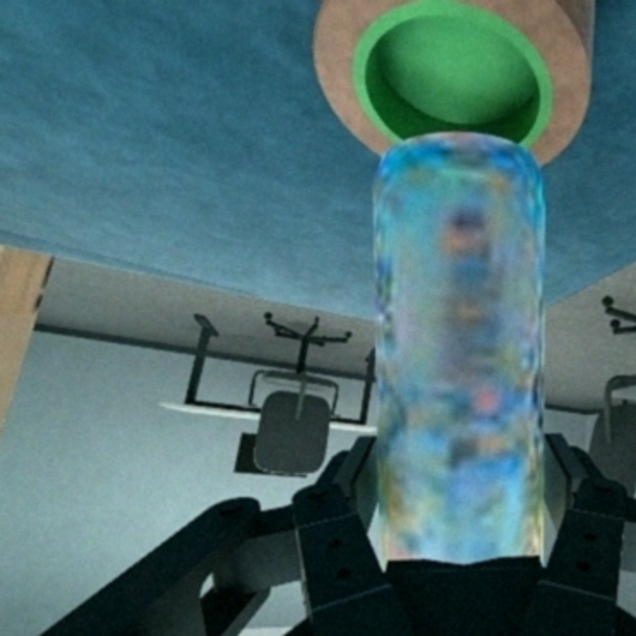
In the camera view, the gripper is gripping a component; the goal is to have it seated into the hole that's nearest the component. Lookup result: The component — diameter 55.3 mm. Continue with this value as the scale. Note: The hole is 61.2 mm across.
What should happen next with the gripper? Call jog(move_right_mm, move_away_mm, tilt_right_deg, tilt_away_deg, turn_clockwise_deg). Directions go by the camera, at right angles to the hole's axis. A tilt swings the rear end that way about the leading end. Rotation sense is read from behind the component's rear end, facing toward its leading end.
jog(-4.9, 6.4, -8, -14, 0)
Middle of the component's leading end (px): (459, 169)
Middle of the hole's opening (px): (453, 101)
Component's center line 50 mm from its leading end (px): (460, 322)
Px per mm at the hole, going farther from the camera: 2.2
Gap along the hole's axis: 30.6 mm
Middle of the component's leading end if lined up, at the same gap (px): (443, 178)
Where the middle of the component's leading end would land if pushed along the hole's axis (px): (469, 89)
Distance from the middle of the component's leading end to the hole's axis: 8.1 mm
